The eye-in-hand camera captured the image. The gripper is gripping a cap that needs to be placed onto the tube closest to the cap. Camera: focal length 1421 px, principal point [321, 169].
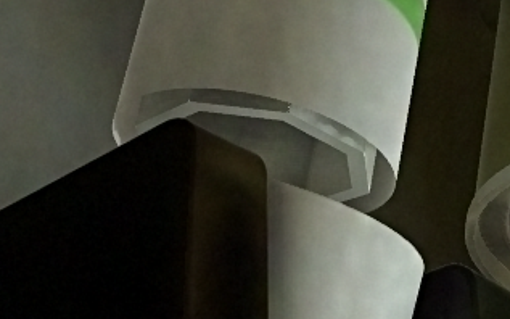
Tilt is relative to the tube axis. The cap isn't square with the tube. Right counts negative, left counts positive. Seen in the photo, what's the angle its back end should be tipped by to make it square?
-4°
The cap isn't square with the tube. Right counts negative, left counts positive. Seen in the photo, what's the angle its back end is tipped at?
4°
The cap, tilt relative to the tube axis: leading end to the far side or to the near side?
near side
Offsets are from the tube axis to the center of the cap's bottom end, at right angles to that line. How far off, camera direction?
6 mm too close to the camera.
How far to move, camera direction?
6 mm away from the camera.
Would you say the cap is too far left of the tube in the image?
No
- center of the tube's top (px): [253, 160]
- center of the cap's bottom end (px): [267, 225]
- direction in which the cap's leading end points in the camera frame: [0.25, -0.92, 0.30]
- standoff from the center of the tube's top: 8 mm
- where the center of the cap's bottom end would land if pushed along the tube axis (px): [285, 133]
